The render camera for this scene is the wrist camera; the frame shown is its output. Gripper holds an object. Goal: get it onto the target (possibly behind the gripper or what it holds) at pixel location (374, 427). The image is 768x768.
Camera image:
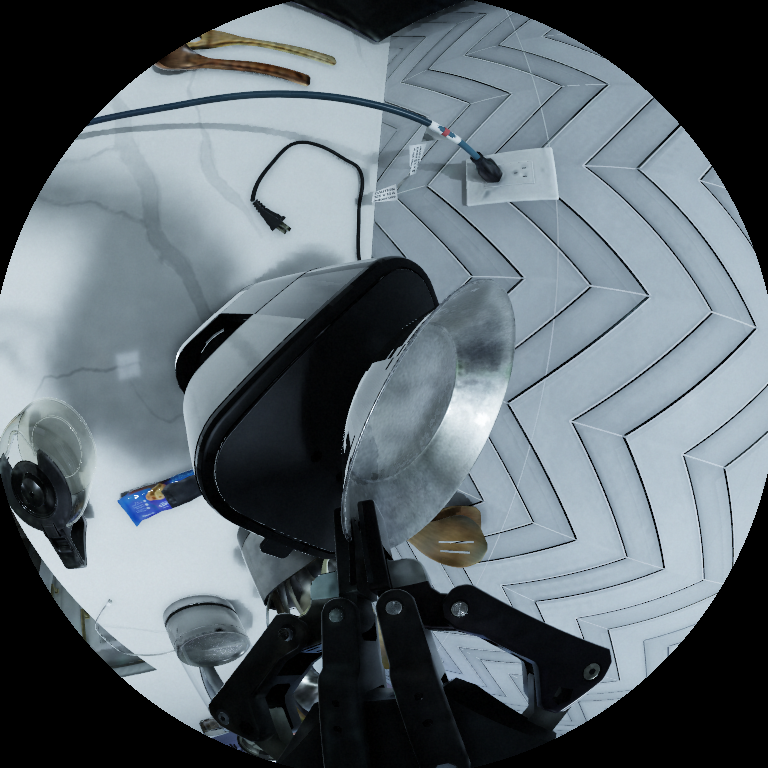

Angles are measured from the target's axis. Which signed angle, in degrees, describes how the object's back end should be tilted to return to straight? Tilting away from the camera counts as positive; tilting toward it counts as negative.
-7.3°
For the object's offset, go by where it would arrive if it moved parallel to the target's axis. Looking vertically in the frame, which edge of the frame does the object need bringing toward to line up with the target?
The bottom edge
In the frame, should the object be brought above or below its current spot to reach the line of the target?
Below
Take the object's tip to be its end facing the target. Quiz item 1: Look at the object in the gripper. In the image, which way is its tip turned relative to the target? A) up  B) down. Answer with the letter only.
A
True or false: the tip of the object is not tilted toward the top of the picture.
False
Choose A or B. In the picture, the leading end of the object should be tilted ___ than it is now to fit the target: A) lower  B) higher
A
